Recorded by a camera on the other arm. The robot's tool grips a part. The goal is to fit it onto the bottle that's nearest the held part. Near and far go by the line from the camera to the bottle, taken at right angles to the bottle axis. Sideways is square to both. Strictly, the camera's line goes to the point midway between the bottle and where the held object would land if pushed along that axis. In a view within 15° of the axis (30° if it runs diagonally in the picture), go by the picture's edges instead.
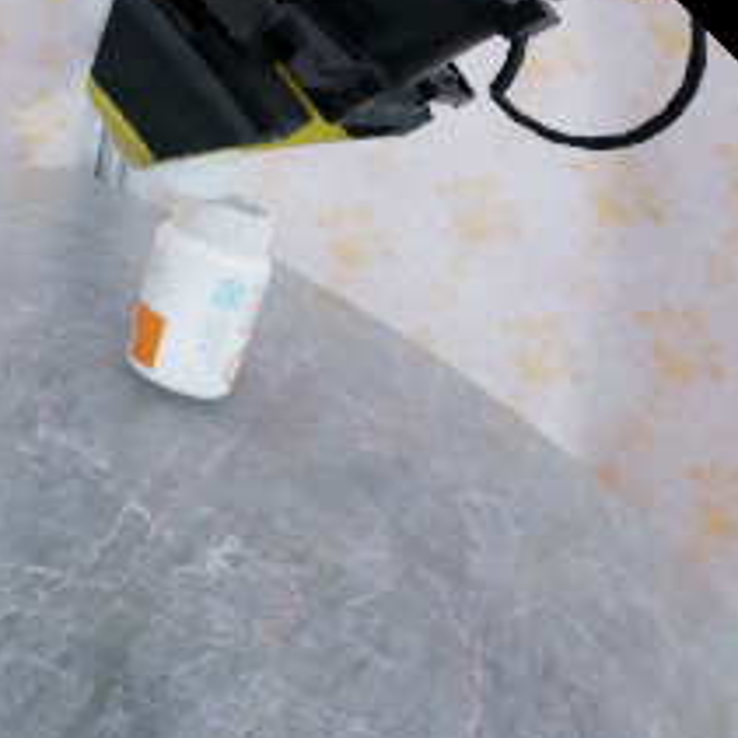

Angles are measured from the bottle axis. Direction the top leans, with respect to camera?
Toward the camera.
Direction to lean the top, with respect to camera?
Away from the camera.
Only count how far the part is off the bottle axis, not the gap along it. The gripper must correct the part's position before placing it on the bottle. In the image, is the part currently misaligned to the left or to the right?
To the left
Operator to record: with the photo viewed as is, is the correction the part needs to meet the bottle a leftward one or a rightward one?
Rightward
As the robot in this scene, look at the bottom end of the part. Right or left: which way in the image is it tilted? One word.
left
